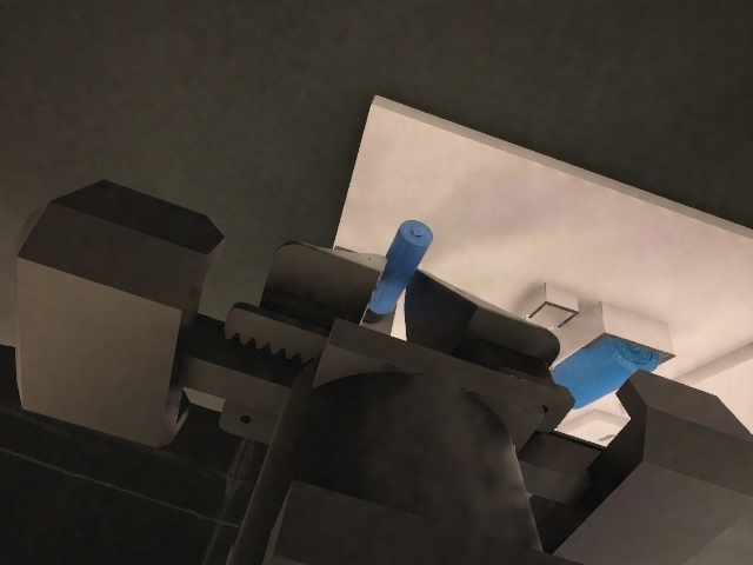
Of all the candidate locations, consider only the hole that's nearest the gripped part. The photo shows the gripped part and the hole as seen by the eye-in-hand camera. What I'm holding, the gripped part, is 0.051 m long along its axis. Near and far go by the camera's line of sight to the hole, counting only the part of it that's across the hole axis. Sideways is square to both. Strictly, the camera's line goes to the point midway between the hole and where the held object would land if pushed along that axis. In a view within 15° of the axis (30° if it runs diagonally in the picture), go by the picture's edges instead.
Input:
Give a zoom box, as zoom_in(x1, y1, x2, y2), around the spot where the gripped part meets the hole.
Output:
zoom_in(310, 230, 430, 350)
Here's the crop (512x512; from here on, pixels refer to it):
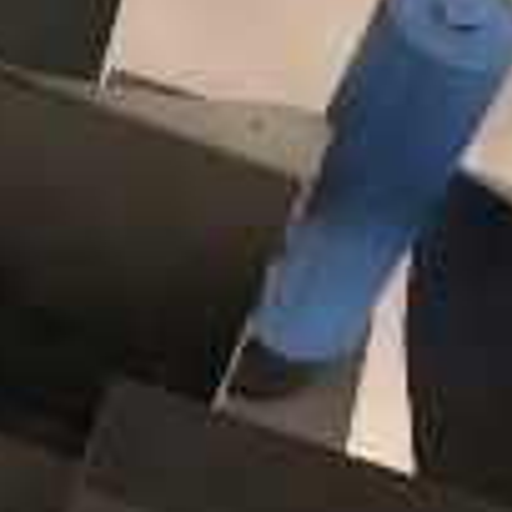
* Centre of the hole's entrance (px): (257, 339)
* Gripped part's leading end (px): (297, 311)
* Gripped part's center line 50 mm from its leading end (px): (457, 10)
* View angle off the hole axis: 33 degrees
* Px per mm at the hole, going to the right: 8.5
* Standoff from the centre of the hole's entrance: 8.4 mm
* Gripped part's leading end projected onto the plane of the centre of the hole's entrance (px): (279, 347)
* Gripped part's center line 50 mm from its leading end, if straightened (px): (437, 37)
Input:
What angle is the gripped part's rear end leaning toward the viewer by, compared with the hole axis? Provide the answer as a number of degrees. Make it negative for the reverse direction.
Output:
-5
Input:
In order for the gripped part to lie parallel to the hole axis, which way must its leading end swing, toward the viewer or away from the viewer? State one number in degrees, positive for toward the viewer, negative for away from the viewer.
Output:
-5
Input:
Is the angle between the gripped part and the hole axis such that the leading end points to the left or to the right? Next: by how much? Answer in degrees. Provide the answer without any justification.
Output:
Left, 1 degree
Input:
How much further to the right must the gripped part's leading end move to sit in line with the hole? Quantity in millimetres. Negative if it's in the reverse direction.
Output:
-2.7
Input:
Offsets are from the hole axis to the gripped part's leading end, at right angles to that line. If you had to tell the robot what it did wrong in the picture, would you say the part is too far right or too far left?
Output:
I'd say it's too far right.
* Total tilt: 5 degrees
